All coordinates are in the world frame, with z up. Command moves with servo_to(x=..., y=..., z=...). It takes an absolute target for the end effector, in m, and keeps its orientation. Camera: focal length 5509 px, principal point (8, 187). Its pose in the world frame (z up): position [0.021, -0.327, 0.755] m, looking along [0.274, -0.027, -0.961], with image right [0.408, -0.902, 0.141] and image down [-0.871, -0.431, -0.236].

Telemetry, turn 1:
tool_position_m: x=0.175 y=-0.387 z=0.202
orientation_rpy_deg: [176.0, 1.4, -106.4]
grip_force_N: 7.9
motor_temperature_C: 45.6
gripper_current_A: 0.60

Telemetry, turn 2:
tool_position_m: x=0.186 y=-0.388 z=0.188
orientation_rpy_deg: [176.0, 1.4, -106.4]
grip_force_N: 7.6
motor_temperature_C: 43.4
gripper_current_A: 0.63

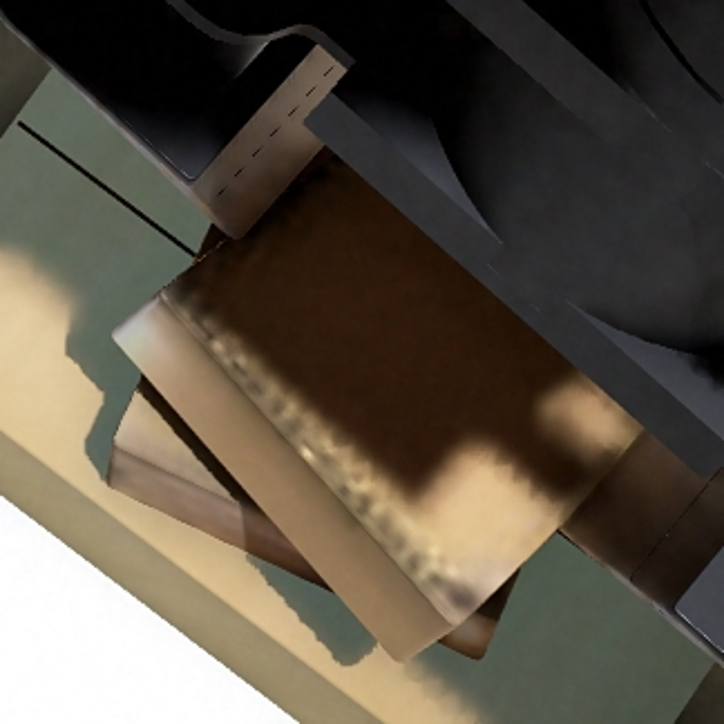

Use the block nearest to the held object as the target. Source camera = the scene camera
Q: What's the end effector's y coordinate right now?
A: -0.388
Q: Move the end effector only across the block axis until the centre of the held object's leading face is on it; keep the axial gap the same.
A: servo_to(x=0.189, y=-0.386, z=0.188)
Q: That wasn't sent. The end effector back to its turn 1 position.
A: servo_to(x=0.175, y=-0.387, z=0.202)
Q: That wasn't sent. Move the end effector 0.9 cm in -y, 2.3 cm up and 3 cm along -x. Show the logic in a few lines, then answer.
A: Now at x=0.186 y=-0.388 z=0.188
Move by x=-0.030 y=-0.009 z=0.023
x: 0.186 - 0.030 = 0.156
y: -0.388 - 0.009 = -0.397
z: 0.188 + 0.023 = 0.211
=> servo_to(x=0.156, y=-0.397, z=0.211)
